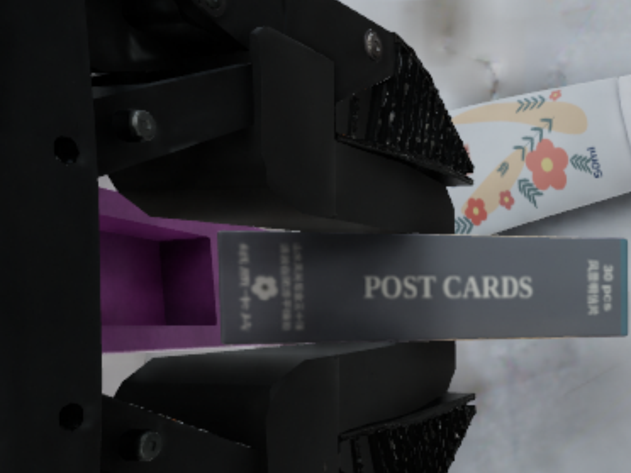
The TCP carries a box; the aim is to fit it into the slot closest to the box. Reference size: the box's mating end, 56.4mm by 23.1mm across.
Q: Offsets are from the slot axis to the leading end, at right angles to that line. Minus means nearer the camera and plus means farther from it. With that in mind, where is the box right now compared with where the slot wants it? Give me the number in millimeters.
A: -7.9 mm
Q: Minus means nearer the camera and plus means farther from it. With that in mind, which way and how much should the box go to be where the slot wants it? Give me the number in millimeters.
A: +7.9 mm
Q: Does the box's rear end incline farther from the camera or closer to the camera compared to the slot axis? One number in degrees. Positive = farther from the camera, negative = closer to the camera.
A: +17.3
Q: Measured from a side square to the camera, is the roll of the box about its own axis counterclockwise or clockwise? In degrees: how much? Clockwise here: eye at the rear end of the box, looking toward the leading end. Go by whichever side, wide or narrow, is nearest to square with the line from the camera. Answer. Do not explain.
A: clockwise, 0.2°
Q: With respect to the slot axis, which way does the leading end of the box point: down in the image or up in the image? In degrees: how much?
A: up, 4.9°
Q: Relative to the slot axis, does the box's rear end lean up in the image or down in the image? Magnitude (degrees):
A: down, 4.9°
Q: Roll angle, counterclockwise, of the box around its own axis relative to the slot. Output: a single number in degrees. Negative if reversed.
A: +3.2
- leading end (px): (240, 288)
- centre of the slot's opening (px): (150, 274)
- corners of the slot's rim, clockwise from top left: (59, 205), (210, 237), (217, 325), (68, 325)
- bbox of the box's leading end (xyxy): [215, 229, 258, 345]
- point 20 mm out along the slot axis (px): (233, 268)
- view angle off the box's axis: 81.6°
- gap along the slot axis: 24.9 mm
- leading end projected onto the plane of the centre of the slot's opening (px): (132, 296)
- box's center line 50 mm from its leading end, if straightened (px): (455, 271)
